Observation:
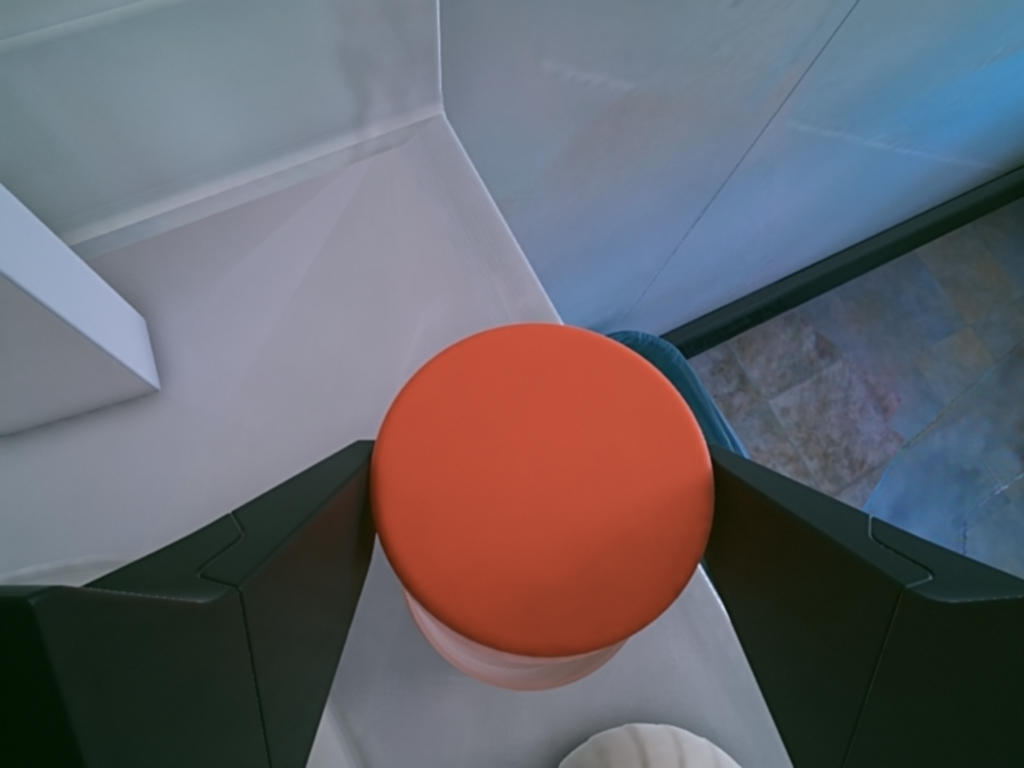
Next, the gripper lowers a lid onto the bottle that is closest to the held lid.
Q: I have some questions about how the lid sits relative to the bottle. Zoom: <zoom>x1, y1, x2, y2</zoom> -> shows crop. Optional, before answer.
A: <zoom>370, 200, 910, 740</zoom>
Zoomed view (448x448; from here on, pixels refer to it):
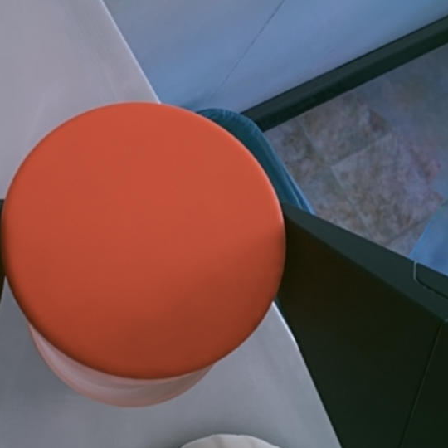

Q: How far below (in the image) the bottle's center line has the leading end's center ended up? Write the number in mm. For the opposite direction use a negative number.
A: -9.5

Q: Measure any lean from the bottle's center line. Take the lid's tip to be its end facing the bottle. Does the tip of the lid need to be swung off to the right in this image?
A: No.

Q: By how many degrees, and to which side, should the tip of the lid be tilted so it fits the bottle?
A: 4° to the left

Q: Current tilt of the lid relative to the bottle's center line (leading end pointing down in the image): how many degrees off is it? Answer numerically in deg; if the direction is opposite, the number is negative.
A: 10

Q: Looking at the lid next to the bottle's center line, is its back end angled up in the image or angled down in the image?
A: up

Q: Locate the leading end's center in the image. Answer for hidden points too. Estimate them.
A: [137, 247]

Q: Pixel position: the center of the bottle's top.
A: [132, 291]

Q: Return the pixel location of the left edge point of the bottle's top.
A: [25, 291]

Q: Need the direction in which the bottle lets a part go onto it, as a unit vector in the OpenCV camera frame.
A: [-0.11, 0.28, 0.95]

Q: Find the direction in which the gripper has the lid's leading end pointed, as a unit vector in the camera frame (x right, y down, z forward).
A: [-0.04, 0.44, 0.90]

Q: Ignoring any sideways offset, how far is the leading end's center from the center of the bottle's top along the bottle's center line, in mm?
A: Can't tell exactly when looking along the axis: probably 0 to 9 mm. A side view would help.

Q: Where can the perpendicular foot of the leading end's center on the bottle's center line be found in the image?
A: [136, 291]

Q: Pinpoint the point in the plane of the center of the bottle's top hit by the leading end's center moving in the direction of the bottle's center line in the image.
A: [133, 249]

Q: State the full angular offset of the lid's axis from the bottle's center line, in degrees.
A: 11°
